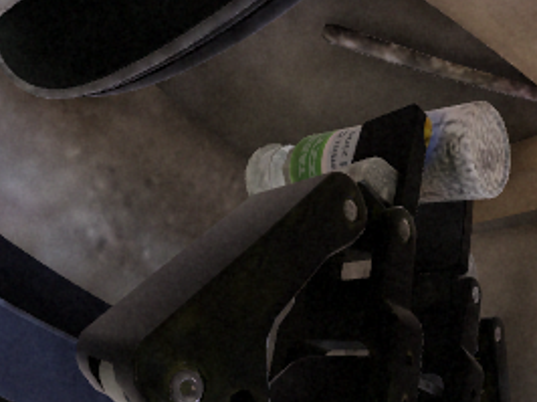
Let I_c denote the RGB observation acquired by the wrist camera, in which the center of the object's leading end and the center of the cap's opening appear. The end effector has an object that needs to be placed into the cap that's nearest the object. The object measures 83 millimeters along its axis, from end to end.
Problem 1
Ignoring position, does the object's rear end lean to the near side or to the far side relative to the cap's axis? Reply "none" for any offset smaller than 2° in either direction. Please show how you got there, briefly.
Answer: If it were straight, the object would be seen about 46° from end-on
It's seen about 41° from end-on
Its rear end leans 46 - 41 = 5° to the near side, so its leading end points to the far side
So: near side
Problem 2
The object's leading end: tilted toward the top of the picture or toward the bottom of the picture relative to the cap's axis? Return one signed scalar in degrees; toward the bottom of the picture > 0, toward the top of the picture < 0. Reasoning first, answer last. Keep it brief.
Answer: Leading end at (304, 172)
50 mm back along its center line: (403, 160)
If it were straight, that would be at (404, 135)
The difference has a component of 22.7 px toward the bottom of the picture
At about 2.99 px/mm, that's 22.7 / 2.99 = 7.6 mm
Its rear end leans asin(7.6 / 50) = 9° that way, so its leading end points toward the top of the picture
So: -9
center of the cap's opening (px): (295, 177)
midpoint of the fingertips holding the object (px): (421, 148)
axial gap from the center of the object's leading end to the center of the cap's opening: 6.2 mm
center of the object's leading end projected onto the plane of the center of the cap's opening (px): (294, 176)
